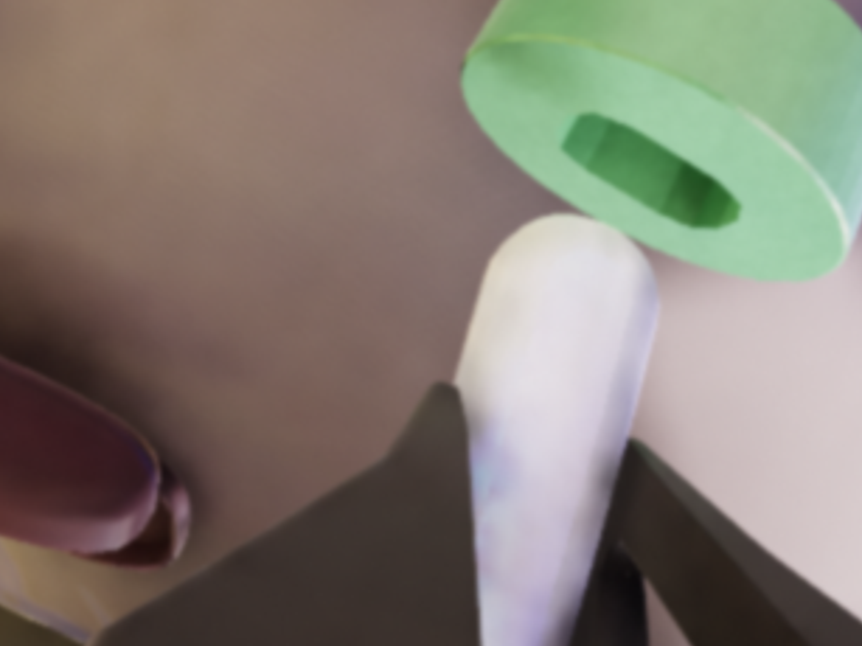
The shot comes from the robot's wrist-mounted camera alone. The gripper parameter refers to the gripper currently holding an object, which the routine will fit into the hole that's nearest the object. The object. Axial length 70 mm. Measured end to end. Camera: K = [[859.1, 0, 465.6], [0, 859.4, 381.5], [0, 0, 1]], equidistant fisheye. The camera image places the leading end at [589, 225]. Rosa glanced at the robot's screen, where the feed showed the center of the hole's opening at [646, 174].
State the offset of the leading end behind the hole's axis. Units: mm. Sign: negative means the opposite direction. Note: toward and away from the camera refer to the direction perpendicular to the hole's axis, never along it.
-6
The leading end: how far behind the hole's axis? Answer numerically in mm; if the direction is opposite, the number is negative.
-6
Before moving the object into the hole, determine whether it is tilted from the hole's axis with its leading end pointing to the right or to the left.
Left
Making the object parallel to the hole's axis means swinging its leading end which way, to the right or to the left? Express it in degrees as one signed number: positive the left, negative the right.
-12
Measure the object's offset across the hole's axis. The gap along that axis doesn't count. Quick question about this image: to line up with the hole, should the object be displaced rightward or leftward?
It should be displaced rightward.
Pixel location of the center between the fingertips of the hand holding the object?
[523, 448]
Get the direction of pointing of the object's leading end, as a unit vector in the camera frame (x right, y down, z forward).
[0.27, -0.96, 0.10]
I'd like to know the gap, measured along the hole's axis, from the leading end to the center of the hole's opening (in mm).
13 mm
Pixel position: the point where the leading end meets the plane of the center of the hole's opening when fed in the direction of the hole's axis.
[629, 148]
